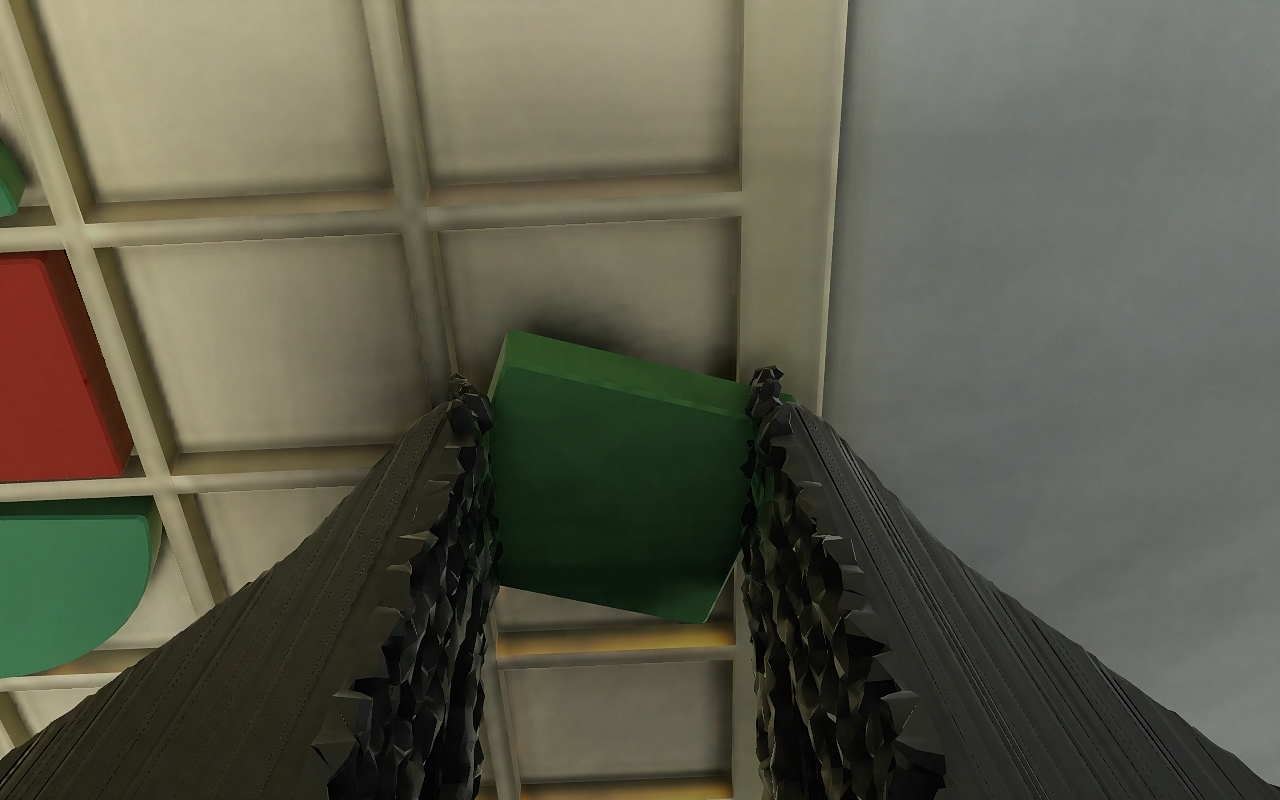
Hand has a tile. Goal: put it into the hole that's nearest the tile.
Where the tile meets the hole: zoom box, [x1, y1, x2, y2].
[250, 60, 910, 720]
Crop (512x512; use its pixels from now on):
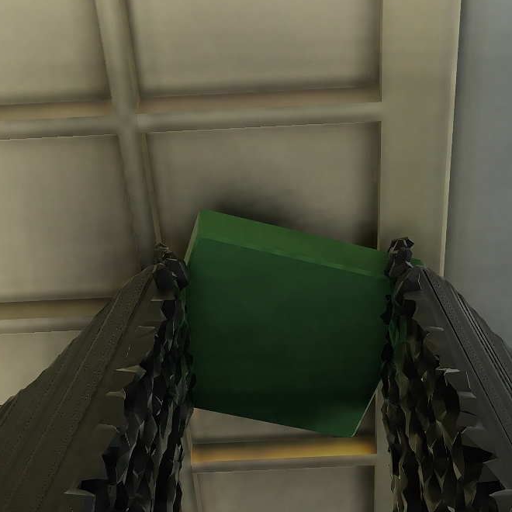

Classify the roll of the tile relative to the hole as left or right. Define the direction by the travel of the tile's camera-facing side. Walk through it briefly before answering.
Across its leading end, its midline runs from x=173, y=294 to x=385, y=340
Matched to the hole, that would run from x=171, y=322 to x=392, y=313
So it's rolled about 20° right
Answer: right

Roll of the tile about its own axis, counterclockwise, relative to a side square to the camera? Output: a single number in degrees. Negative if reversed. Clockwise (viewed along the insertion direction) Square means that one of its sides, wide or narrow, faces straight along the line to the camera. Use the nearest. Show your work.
Across its leading end, its midline runs from x=173, y=294 to x=385, y=340
Square to the camera, that would run from x=170, y=318 to x=392, y=317
So it's rolled about 17° clockwise
Answer: -17

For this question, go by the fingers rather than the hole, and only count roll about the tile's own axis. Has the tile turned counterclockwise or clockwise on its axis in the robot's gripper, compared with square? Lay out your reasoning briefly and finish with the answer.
Across its leading end, its midline runs from x=173, y=294 to x=385, y=340
Square in the fingers, that would run from x=170, y=317 to x=392, y=318
So it's rolled about 16° clockwise
Answer: clockwise

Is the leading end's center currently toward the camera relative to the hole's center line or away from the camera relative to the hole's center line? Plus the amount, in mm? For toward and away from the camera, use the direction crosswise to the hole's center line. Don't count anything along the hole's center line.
away, 6.1 mm

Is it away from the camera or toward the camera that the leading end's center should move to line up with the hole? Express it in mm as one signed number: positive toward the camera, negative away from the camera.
6.1

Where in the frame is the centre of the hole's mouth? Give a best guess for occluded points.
x=266, y=223

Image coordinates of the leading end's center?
x=281, y=317

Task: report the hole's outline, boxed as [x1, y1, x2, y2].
[136, 119, 382, 312]

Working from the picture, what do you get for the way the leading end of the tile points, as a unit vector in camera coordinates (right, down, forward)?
[-0.02, -0.63, 0.78]

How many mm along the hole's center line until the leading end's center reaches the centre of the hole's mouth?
10.2 mm

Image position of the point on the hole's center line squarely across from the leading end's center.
x=266, y=277

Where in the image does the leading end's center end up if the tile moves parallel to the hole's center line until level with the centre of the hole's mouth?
x=281, y=262
